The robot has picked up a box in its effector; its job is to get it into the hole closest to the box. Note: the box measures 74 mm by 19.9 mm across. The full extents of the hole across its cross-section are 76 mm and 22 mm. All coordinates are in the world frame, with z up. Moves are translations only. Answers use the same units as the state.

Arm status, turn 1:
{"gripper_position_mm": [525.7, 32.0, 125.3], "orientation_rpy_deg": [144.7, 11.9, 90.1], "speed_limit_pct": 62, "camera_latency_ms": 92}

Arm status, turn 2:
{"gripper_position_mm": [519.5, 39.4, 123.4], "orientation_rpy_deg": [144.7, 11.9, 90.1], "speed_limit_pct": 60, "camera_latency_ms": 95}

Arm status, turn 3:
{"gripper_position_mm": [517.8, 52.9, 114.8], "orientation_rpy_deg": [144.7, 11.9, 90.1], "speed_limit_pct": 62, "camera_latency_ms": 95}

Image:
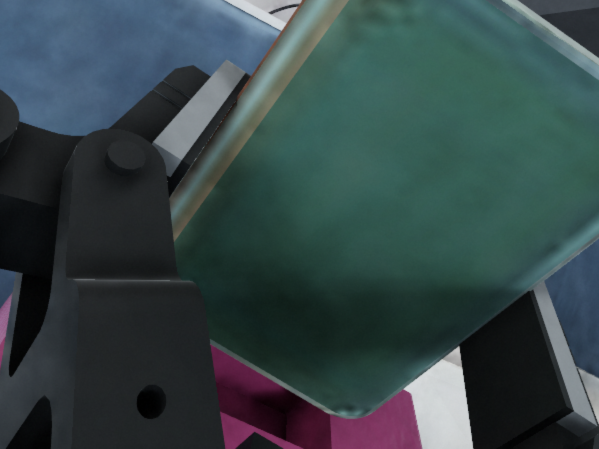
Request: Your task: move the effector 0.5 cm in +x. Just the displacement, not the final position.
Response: [5.0, 0.0, 0.0]

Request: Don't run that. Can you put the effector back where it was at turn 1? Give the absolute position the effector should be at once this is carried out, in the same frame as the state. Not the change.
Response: [525.7, 32.0, 125.3]
